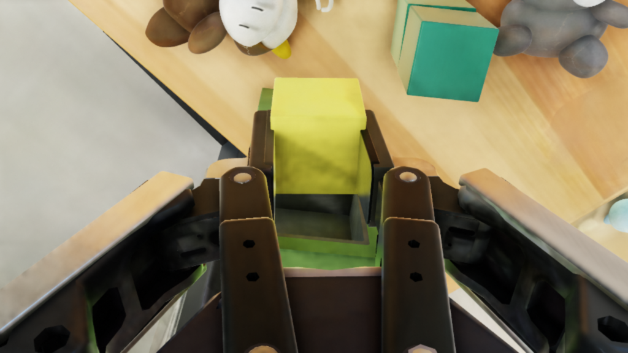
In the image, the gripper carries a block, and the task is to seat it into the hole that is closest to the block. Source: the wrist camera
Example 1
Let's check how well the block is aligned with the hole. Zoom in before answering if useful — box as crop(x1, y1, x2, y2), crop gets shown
crop(220, 70, 460, 310)
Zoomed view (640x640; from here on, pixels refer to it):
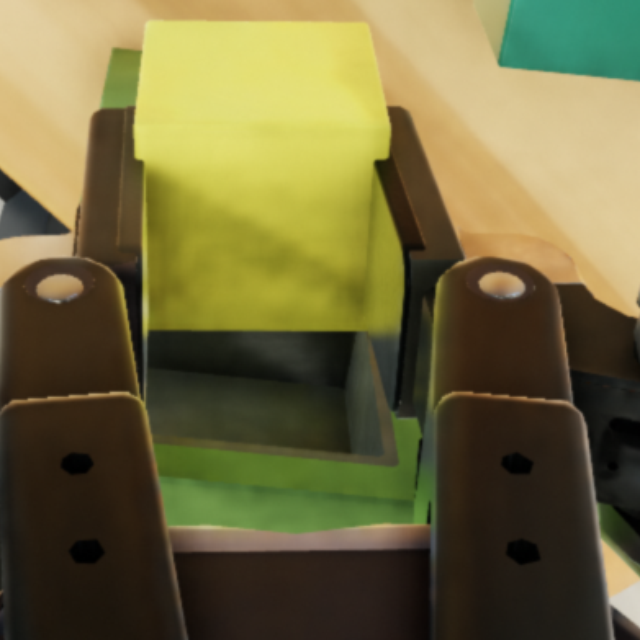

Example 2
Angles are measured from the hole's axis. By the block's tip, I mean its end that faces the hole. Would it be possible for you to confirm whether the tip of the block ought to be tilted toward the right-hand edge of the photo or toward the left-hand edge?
It ought to be tilted toward the left-hand edge.

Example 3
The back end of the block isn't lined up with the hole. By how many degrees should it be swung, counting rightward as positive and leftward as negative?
+6.3°

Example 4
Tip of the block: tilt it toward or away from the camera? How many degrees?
Toward, 4.0°

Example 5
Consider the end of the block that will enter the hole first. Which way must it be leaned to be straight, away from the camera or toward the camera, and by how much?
Toward the camera, 4.0°

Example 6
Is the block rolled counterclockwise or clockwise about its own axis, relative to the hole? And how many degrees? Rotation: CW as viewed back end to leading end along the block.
0.7 deg counterclockwise

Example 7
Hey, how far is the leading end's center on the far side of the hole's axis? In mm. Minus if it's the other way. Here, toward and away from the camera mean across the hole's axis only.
10.5

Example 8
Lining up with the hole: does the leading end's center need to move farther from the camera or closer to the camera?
Closer

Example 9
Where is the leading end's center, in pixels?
(255,267)

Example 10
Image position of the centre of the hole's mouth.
(243,361)

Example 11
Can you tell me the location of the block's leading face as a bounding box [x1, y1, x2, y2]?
[140, 209, 373, 333]

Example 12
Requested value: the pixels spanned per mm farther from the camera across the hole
4.4

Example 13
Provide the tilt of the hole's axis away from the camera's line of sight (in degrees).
55.0

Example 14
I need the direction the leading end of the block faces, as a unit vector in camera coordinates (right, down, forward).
[-0.02, 0.81, 0.58]

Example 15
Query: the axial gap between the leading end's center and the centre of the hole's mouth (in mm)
8.1

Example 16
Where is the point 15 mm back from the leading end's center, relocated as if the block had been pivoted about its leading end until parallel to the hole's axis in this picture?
(270,168)

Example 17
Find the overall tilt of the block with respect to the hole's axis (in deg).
7.5
